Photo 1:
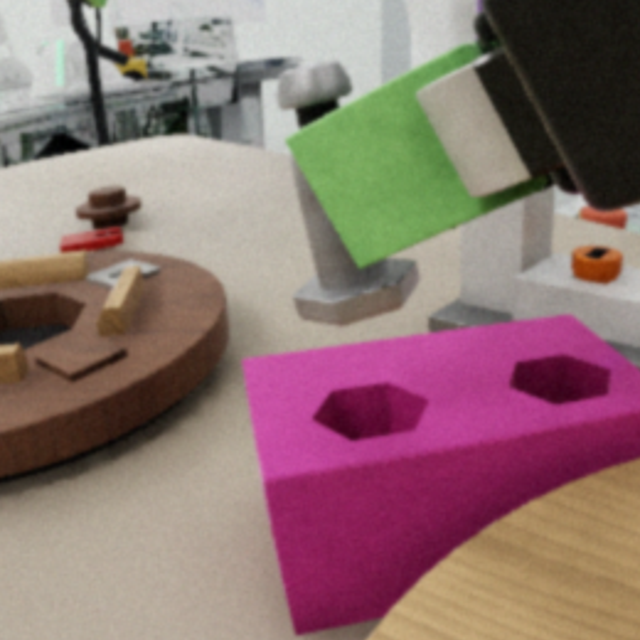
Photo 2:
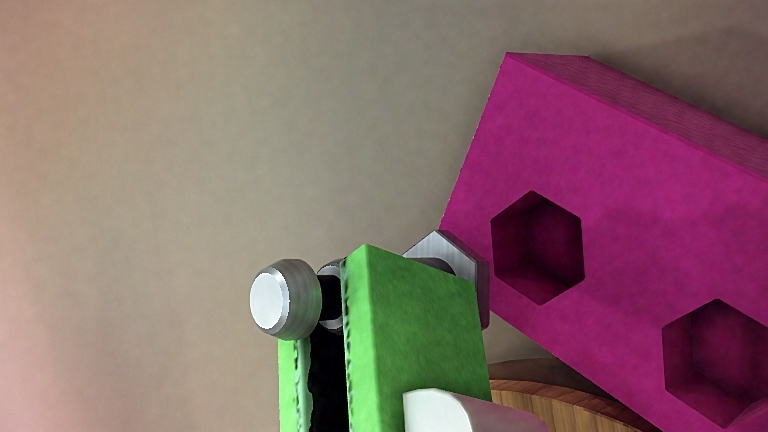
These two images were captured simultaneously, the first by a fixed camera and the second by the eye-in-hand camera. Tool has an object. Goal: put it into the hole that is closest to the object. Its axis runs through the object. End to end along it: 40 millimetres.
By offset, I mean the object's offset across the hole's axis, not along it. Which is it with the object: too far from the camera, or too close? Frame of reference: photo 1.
Too close to the camera, 6 mm.

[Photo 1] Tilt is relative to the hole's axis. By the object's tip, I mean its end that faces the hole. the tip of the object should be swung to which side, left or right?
left

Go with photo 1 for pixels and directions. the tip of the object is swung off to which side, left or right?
right
